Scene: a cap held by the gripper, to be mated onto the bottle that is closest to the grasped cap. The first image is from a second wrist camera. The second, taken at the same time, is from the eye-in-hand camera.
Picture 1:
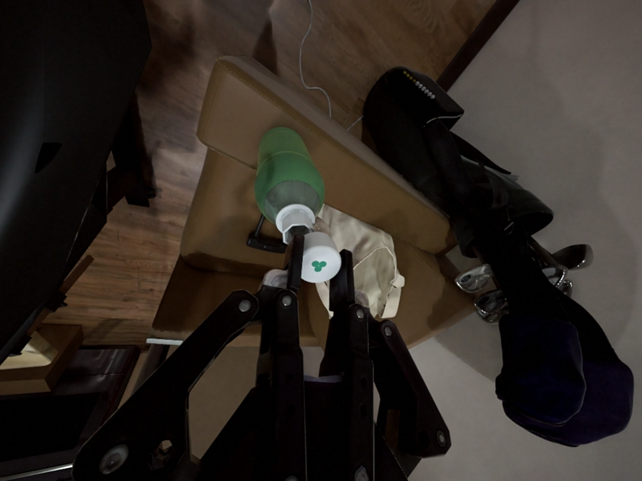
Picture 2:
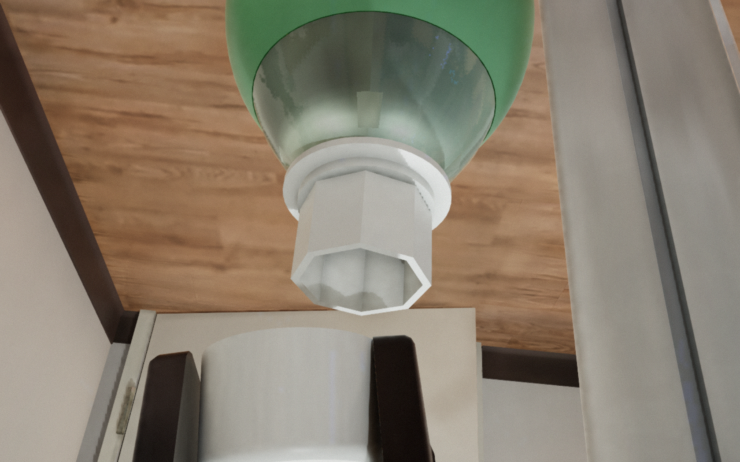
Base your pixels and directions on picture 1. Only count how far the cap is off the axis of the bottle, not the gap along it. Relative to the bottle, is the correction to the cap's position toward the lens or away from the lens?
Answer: Toward the lens
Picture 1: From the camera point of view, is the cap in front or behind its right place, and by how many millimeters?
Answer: Behind, 4.2 mm
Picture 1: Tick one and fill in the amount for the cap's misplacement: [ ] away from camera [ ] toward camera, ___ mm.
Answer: Away from camera, 4.2 mm
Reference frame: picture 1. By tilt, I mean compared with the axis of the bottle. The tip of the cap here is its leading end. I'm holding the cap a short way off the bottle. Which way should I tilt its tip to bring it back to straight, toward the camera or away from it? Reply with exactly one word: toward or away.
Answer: toward
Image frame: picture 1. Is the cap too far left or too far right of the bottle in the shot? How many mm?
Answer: Right, 9.7 mm
